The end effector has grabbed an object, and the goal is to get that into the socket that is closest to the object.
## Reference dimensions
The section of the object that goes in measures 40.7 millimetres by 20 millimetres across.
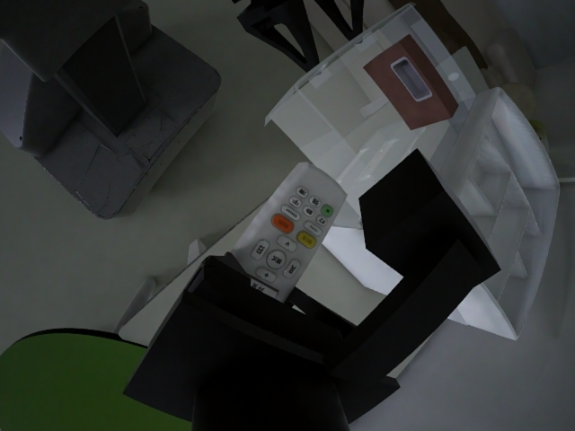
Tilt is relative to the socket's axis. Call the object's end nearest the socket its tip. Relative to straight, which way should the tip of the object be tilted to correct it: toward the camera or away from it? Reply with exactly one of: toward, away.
away

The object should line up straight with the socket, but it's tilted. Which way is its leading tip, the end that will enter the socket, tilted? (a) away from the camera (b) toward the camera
b

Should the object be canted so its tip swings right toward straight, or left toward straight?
Right

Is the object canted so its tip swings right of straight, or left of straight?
Left

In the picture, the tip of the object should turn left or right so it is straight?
right
